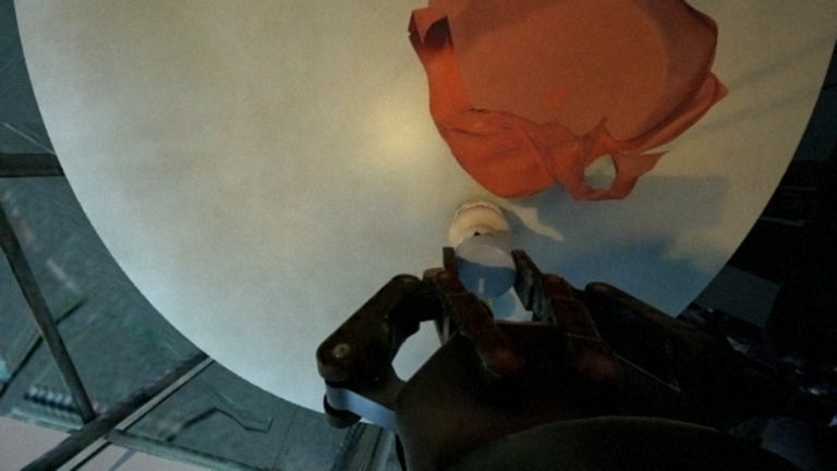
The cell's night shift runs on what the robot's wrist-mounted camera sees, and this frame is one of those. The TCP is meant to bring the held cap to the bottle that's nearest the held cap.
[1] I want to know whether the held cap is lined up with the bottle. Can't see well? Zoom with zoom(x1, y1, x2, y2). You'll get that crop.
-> zoom(430, 210, 540, 320)
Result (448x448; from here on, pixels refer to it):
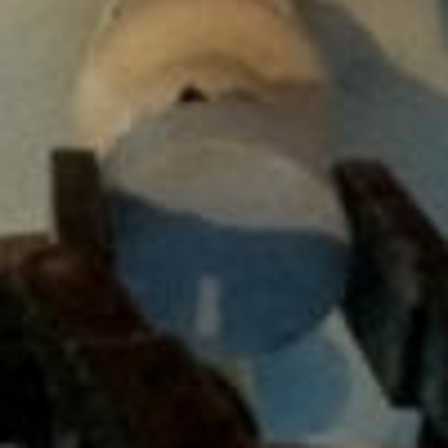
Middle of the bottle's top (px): [205, 155]
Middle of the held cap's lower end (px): [210, 207]
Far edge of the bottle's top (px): [211, 229]
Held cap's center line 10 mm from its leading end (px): [214, 240]
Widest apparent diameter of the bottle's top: 164 px
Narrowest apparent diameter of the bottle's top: 148 px
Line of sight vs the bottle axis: 19°
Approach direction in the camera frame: [0.20, -0.28, 0.94]
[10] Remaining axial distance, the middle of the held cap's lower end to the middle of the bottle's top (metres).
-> Can't tell exactly from this far: about 0.025 to 0.047 m. A closer look would help.
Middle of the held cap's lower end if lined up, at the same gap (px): [211, 221]
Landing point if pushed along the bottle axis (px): [204, 144]
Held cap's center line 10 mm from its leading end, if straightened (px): [212, 231]
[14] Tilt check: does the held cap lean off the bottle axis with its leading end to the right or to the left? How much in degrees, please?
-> Left, 1°
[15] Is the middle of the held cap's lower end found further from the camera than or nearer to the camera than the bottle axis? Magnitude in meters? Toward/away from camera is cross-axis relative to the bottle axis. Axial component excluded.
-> Nearer, 0.002 m
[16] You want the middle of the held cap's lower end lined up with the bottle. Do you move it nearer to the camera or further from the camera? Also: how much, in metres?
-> Further, 0.002 m
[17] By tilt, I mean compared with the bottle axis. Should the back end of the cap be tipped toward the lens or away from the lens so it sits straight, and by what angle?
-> Toward the lens, 8°
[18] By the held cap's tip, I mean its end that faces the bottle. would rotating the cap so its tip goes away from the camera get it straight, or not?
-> yes
